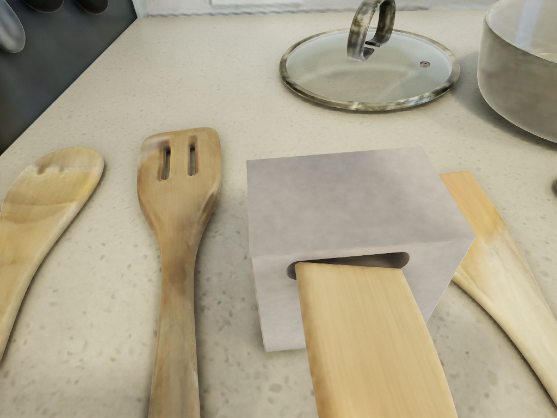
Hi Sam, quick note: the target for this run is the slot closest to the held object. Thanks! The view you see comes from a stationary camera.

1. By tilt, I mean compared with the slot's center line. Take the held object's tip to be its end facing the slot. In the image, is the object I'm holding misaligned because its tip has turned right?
No
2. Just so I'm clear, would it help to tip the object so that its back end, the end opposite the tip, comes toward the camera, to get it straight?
No
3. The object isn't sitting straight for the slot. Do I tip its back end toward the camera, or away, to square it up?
Away
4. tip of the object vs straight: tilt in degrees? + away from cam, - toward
+8°
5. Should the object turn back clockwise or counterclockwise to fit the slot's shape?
counterclockwise
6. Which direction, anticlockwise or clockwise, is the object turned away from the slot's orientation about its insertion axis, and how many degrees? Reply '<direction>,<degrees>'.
clockwise,13
